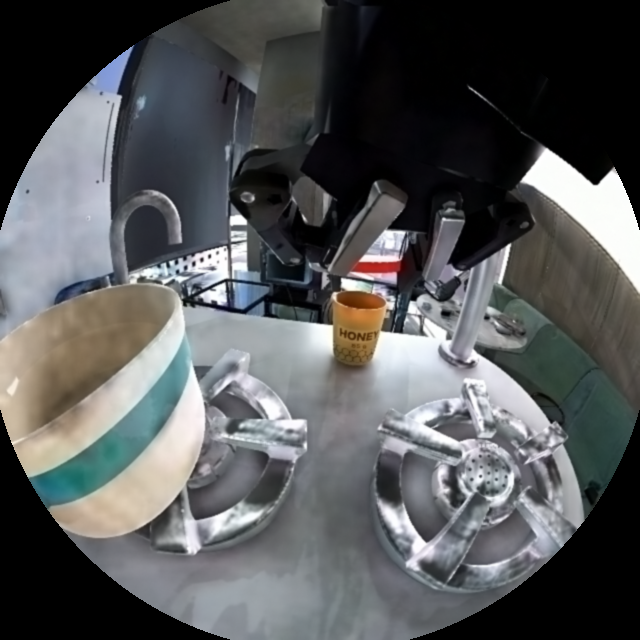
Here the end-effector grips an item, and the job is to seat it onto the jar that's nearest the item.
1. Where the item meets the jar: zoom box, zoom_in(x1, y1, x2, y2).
zoom_in(300, 240, 410, 350)
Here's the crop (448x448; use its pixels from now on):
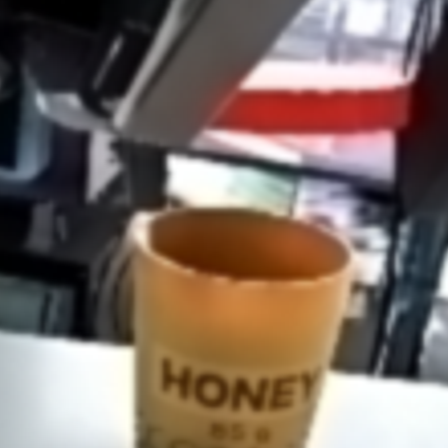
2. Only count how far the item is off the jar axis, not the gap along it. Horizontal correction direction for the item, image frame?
left
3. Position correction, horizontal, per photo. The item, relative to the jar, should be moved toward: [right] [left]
Left
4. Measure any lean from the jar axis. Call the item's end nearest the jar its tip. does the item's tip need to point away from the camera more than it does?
yes
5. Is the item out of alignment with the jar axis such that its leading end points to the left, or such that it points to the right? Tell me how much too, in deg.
Right, 6°
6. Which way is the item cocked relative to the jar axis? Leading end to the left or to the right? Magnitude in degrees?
Right, 6°
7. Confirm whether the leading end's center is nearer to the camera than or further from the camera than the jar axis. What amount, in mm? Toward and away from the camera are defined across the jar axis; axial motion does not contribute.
Can't tell exactly from this view: somewhere between 2.0 mm nearer and 9.0 mm further. I'd look again from closer, or from another side.
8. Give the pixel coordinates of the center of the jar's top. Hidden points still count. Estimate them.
[245, 240]
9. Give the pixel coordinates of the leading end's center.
[278, 113]
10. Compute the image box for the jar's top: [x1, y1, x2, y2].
[131, 204, 358, 285]
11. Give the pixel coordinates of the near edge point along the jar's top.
[238, 283]
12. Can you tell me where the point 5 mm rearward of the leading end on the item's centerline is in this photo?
[278, 87]
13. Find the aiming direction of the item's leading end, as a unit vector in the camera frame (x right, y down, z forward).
[0.03, 0.93, 0.37]
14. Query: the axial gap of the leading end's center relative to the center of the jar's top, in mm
26.2 mm
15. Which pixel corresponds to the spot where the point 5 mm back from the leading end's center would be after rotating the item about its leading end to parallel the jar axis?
[281, 88]
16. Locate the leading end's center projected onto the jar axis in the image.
[261, 111]
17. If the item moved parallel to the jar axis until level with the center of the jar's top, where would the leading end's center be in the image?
[262, 242]
